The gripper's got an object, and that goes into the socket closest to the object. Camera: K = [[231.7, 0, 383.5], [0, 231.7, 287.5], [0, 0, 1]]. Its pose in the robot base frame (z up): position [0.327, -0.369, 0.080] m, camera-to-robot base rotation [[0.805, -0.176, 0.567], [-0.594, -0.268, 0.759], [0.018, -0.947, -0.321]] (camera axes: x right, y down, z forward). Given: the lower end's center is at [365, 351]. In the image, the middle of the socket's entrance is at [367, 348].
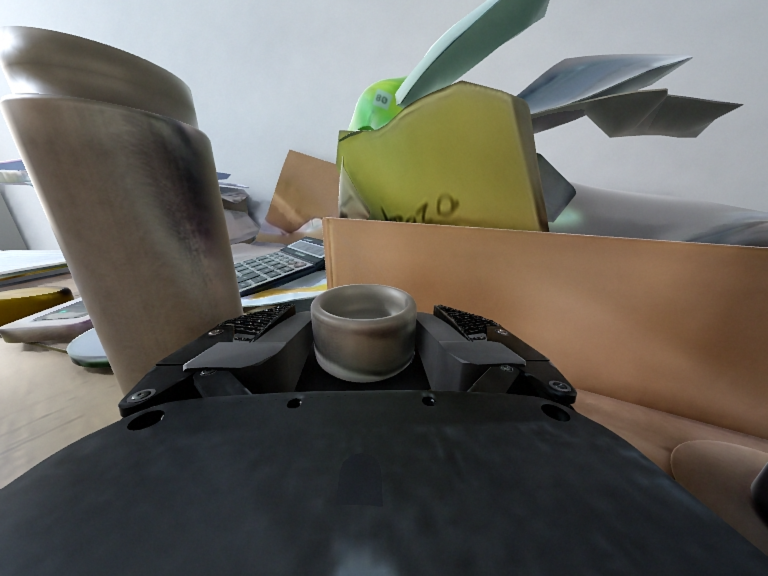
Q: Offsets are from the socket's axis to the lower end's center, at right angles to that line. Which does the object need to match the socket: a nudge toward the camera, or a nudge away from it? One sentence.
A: It needs a nudge away from the camera.
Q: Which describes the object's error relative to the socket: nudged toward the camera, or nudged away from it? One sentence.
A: It's nudged toward the camera.
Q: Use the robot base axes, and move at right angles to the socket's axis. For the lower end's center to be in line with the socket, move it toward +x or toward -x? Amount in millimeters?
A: +x, 3.5 mm
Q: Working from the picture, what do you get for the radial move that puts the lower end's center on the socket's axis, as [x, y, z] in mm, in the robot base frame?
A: [3.5, 3.6, 0.0]
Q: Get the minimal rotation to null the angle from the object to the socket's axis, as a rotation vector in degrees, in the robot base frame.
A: [0, 0, 0]
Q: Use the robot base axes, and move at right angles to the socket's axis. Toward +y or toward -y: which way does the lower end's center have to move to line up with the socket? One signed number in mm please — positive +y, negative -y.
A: 3.6
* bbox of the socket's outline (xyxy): [318, 326, 414, 381]
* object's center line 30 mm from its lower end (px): [365, 308]
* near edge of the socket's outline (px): [367, 382]
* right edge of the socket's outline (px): [413, 347]
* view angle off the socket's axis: 57°
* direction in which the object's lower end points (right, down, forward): [-0.02, 0.94, 0.33]
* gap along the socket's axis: 1.5 mm
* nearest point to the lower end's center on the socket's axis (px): [367, 346]
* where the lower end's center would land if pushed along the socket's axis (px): [365, 353]
